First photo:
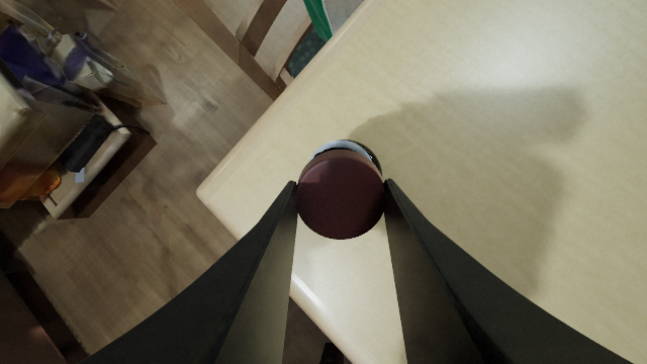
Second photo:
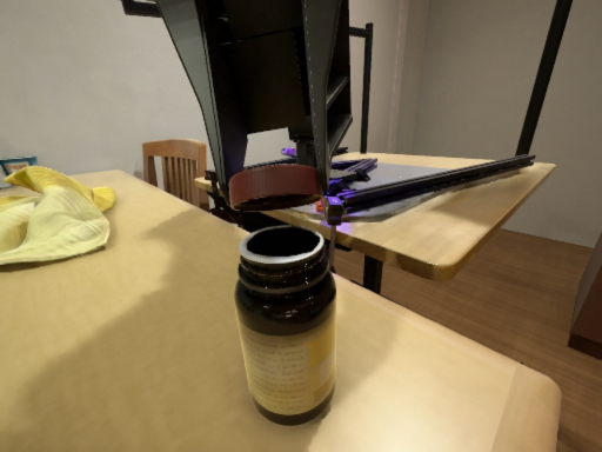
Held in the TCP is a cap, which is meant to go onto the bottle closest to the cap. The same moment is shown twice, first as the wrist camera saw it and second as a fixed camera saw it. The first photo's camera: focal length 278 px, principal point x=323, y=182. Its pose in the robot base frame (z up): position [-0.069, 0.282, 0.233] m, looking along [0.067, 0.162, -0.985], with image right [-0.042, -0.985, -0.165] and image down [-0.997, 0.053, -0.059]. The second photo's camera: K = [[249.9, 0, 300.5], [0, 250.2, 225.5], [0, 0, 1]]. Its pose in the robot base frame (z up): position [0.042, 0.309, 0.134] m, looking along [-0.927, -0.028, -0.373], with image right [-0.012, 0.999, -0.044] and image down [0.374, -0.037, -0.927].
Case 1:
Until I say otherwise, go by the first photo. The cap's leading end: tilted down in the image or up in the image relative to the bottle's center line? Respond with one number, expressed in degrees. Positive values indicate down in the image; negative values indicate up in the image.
-25
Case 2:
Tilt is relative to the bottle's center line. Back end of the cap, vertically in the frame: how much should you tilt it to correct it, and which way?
25°, up
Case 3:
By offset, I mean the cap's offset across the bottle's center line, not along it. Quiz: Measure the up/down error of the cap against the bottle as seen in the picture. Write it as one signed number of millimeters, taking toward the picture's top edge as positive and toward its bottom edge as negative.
-9.3 mm
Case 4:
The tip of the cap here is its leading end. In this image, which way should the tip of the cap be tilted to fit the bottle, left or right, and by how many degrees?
Right, 6 degrees
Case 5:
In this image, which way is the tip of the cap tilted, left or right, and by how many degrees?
Left, 6 degrees
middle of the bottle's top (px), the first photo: x=339, y=173
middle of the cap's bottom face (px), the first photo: x=340, y=190
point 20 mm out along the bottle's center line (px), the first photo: x=334, y=170
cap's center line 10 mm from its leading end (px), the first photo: x=340, y=199
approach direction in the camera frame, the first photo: [0.16, 0.06, 0.98]
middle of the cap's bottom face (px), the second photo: x=278, y=203
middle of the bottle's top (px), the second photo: x=281, y=240
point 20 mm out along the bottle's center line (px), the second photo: x=277, y=195
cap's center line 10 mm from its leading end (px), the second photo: x=275, y=181
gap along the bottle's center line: 13.7 mm
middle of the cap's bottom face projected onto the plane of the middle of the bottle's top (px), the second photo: x=280, y=232
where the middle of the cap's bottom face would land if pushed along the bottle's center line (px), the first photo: x=342, y=191
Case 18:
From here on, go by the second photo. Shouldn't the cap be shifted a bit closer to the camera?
Yes
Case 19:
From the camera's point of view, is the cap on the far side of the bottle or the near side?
The far side
